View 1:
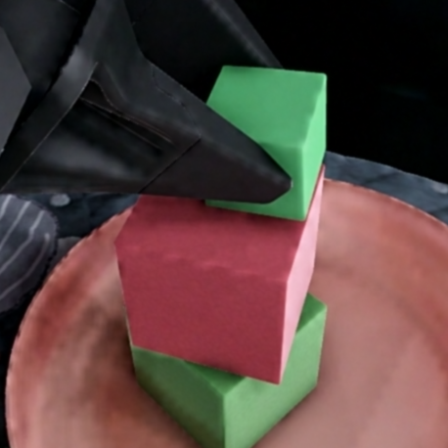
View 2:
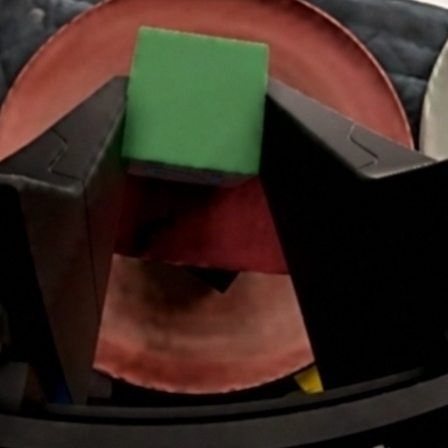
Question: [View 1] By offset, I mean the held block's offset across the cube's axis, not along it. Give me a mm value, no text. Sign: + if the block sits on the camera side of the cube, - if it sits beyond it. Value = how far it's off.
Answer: -4.6
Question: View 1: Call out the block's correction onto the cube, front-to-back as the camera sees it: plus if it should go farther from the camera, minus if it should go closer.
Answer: -4.6 mm
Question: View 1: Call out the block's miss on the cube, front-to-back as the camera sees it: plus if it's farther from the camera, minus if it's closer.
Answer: +4.6 mm
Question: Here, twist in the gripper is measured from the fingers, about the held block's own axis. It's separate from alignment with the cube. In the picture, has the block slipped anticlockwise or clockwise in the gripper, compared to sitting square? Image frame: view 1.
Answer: clockwise
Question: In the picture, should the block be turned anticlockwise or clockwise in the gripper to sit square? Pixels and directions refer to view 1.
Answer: anticlockwise
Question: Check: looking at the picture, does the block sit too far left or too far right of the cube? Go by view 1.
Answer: Too far right
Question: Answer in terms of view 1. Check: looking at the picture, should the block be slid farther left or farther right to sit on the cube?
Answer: Farther left
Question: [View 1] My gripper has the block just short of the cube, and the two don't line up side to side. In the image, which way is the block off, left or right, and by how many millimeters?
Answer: Right, 12.4 mm
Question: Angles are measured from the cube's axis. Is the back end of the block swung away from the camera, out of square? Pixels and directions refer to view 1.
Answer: No
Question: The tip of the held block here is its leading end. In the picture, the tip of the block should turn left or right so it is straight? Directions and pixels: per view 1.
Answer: left
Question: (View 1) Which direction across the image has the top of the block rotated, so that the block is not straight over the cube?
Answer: Left
